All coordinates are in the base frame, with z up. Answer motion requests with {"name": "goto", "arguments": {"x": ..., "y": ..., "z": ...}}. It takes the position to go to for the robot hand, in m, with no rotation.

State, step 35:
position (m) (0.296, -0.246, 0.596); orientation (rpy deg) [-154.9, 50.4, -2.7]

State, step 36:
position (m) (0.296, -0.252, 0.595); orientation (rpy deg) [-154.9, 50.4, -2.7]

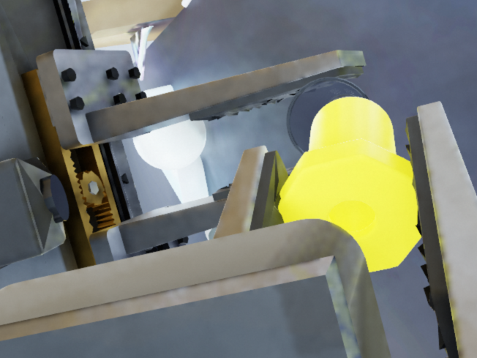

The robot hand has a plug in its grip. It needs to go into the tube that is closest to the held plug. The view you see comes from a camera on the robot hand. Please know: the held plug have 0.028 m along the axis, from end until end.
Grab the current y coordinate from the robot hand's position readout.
-0.252 m
